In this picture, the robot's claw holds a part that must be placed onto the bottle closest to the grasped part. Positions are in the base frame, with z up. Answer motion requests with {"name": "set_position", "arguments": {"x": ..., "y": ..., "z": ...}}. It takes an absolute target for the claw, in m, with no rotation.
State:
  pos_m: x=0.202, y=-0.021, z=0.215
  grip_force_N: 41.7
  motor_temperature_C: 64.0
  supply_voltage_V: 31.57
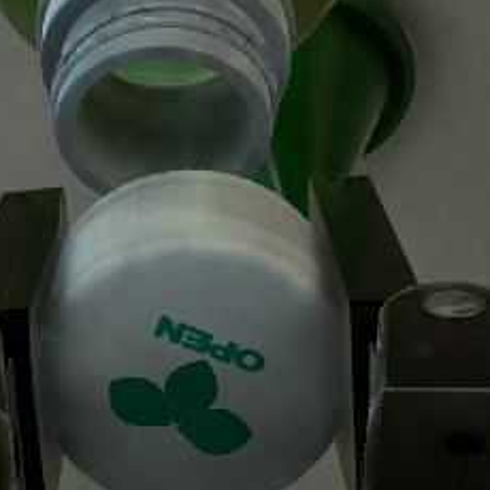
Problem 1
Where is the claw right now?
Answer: x=0.202, y=-0.021, z=0.215
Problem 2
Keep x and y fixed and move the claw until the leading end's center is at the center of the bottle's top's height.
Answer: {"name": "set_position", "arguments": {"x": 0.202, "y": -0.021, "z": 0.188}}
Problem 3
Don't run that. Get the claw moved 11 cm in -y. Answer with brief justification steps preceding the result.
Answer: Now at x=0.202, y=-0.021, z=0.215
Move by x=0.000, y=-0.110, z=0.000
x: 0.202 + 0.000 = 0.202
y: -0.021 - 0.110 = -0.131
z: 0.215 + 0.000 = 0.215
Answer: {"name": "set_position", "arguments": {"x": 0.202, "y": -0.131, "z": 0.215}}
